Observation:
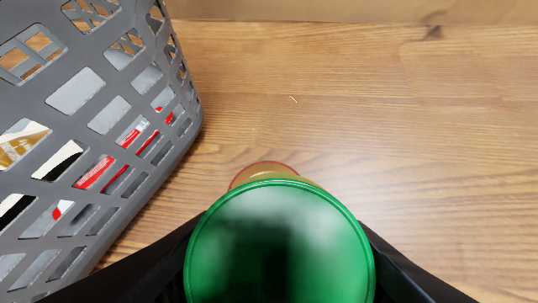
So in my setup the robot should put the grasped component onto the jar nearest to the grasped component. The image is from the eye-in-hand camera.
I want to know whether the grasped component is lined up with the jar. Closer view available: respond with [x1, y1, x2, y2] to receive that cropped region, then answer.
[150, 83, 370, 303]
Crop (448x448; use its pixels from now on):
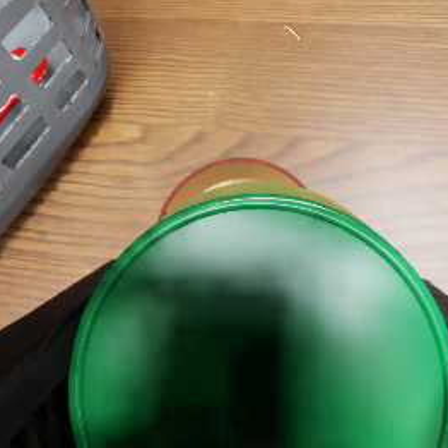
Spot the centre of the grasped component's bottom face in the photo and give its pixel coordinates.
[259, 334]
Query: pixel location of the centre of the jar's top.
[239, 238]
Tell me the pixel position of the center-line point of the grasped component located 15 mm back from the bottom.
[260, 373]
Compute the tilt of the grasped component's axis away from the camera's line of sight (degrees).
25°
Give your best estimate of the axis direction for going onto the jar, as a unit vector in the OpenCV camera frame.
[0.06, 0.42, 0.91]
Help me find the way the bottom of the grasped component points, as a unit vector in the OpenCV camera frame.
[0.04, 0.03, 1.00]
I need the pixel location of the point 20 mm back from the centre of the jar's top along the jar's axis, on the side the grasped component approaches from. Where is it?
[234, 226]
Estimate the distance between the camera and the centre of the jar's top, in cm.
13.6 cm
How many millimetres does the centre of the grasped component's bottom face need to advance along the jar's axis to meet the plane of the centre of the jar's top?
Hard to tell when looking along the axis: roughly 33 to 47 mm. A side view would settle it.
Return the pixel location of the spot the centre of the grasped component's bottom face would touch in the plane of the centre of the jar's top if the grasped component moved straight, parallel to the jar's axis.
[262, 329]
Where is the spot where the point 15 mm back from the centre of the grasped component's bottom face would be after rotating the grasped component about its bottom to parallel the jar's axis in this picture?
[258, 338]
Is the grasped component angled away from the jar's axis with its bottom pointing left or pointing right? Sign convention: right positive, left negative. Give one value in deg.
-1
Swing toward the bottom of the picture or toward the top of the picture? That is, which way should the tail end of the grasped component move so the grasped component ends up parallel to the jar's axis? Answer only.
Up
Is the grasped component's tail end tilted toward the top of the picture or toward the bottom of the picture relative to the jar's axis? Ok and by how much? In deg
Down, 23°
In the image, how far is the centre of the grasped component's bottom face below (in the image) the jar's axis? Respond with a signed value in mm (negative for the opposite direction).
27.6
